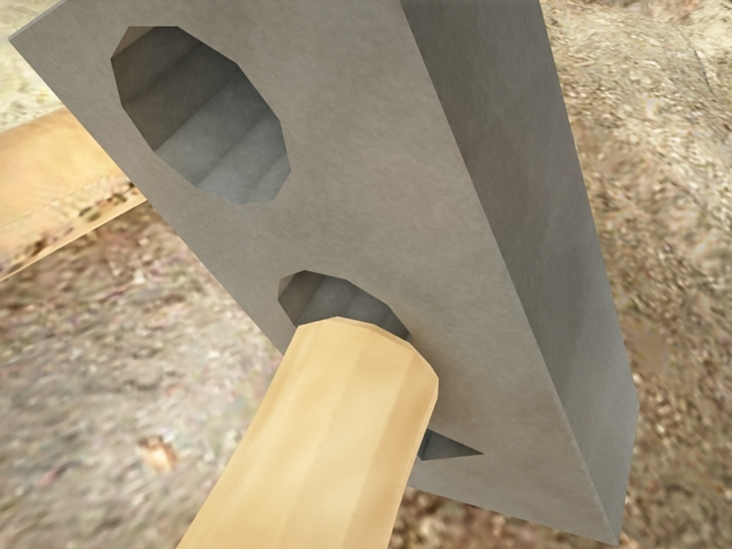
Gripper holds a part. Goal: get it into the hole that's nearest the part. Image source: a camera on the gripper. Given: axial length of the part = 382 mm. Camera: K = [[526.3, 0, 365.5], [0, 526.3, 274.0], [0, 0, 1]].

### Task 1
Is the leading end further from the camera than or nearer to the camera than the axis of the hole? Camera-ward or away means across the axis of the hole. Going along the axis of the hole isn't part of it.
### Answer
nearer
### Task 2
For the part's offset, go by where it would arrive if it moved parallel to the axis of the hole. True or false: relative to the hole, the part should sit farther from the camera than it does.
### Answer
True
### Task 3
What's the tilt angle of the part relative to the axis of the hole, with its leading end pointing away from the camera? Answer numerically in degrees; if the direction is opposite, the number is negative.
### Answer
-2
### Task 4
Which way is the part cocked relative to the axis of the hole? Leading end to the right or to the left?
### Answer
left
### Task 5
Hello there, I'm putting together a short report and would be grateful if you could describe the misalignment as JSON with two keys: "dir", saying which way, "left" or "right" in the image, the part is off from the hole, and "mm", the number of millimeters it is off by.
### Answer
{"dir": "right", "mm": 8.4}
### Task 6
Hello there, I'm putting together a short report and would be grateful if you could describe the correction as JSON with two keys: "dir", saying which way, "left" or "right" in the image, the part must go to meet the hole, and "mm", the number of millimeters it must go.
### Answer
{"dir": "left", "mm": 8.4}
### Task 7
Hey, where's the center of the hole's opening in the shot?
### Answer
(343, 323)
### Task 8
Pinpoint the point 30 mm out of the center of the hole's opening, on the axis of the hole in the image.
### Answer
(276, 441)
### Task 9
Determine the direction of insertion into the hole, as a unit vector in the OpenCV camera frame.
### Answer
[0.42, -0.72, 0.55]
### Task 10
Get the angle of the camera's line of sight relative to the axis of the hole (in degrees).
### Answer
62
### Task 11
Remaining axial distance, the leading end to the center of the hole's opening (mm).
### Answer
6.1 mm
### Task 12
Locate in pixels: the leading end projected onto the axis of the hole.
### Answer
(331, 345)
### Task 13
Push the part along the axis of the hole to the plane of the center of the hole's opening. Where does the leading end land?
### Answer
(381, 332)
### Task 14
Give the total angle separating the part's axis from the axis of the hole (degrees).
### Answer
4
